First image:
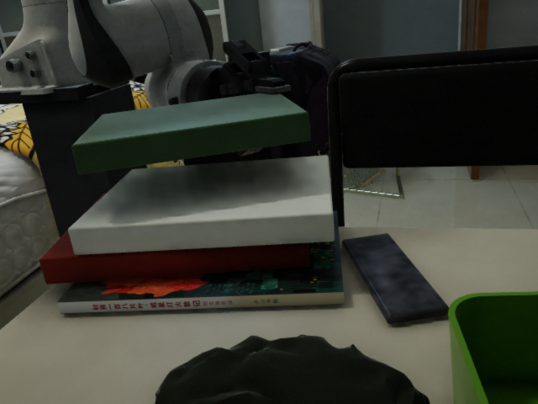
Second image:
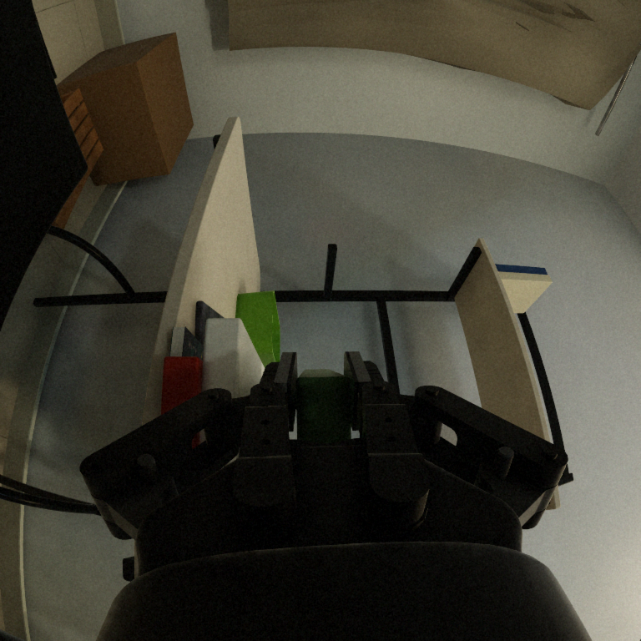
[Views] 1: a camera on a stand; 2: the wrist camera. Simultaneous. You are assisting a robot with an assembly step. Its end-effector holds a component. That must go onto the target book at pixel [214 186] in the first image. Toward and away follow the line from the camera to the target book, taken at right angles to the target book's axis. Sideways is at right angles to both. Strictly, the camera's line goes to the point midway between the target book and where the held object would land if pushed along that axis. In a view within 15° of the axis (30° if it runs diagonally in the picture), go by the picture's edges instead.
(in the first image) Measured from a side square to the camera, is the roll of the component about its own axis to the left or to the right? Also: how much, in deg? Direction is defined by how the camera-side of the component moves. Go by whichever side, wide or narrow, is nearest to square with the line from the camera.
1 degree left

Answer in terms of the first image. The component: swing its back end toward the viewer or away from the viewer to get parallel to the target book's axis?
toward

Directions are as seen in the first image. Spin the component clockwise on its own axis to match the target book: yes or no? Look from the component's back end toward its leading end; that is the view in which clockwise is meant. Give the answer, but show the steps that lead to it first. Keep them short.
Across its leading end, its midline runs from (94, 153) to (292, 124)
Matched to the target book, that would run from (101, 147) to (294, 129)
So it's rolled about 14° anticlockwise
Answer: yes

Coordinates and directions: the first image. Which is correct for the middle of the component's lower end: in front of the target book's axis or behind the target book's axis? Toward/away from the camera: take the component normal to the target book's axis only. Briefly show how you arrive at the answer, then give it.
The first image: leading end at (195, 138), target book at (214, 186)
The second image: leading end at (303, 503), target book at (256, 474)
Let g be the gap along the axis, d the offset away from the first image's camera, and s the offset to the right in the first image
s ≈ -9.1 mm
In the first image it looks 45.4 mm out along the axis: 0.95 g + 0.32 d = 45.4
In the second image it looks 31.1 mm out along the axis: 0.99 g - 0.13 d - 0.05 s = 31.1
Solving: g = 35.7 mm, d = 36.0 mm
Answer: behind

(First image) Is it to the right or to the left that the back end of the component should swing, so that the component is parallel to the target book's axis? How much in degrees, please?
0 degrees

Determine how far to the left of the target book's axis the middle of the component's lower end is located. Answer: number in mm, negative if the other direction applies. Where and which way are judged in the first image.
9.1

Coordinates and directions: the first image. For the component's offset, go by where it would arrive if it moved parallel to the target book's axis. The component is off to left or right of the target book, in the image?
Left
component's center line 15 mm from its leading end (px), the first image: (193, 122)
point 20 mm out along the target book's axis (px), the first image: (210, 164)
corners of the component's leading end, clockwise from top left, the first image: (106, 136), (279, 112), (311, 140), (78, 175)
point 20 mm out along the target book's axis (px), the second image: (282, 474)
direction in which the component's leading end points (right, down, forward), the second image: [-1.00, 0.01, -0.03]
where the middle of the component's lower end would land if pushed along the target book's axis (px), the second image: (250, 503)
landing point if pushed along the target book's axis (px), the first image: (201, 175)

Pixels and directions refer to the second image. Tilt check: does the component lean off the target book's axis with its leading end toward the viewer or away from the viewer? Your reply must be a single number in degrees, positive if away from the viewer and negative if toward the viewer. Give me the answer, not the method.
1

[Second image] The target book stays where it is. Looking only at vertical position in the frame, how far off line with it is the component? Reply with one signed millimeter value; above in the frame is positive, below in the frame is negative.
-22.0 mm

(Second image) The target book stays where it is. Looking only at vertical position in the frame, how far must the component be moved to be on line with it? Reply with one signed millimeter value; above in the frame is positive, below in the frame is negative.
+22.0 mm
